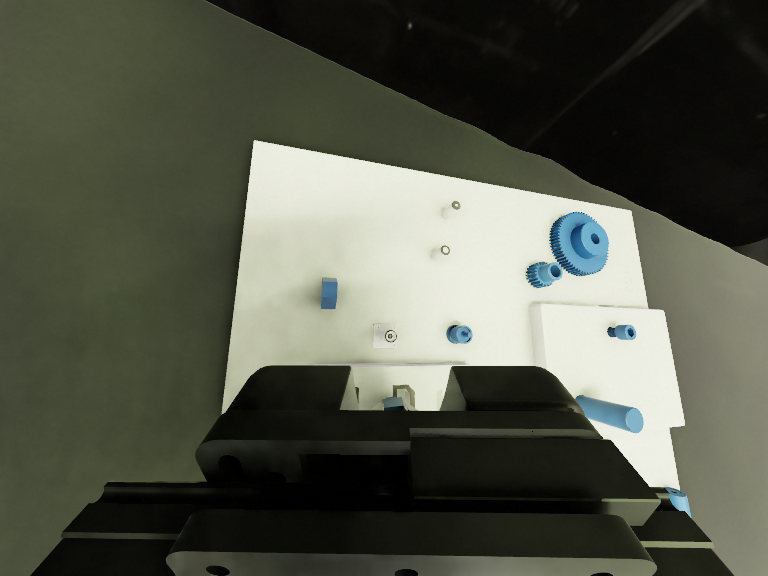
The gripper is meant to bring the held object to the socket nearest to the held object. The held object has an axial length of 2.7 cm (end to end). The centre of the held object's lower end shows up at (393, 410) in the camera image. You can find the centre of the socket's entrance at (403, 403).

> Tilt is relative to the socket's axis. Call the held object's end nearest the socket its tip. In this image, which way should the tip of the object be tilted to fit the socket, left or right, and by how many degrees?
Left, 15.2 degrees
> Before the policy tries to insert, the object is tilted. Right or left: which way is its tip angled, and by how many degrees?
Right, 15.2 degrees
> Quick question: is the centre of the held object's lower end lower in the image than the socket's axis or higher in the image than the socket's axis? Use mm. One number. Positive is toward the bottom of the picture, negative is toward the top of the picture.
2.6
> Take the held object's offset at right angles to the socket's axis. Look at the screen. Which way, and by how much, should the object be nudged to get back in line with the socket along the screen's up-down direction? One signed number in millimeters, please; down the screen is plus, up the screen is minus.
-2.6 mm
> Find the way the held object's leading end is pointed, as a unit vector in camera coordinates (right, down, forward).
[0.00, 0.13, 0.99]
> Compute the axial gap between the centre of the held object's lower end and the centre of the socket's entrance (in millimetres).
4.5
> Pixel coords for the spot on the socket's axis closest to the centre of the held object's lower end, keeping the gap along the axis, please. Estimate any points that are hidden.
(406, 404)
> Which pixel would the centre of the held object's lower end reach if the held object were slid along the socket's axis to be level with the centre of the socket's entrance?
(391, 408)
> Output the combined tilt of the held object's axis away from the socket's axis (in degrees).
15.4
